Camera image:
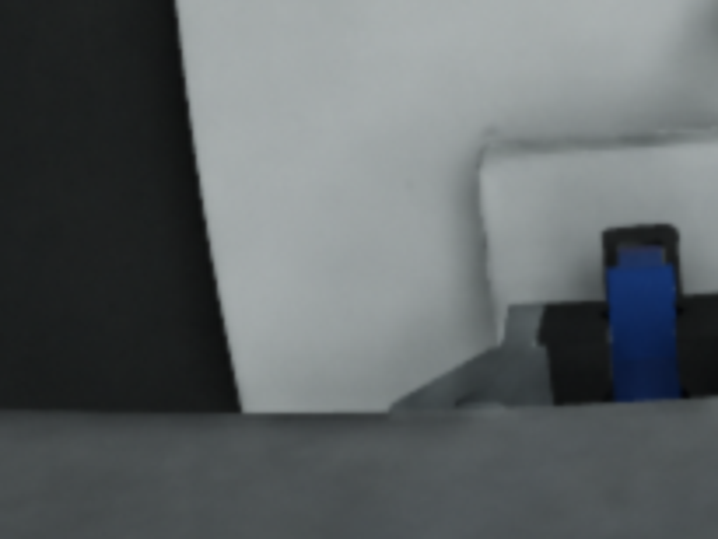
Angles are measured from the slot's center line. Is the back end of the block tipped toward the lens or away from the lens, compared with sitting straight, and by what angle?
Away from the lens, 7°
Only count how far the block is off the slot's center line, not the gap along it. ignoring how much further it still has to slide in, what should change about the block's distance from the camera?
make it farther
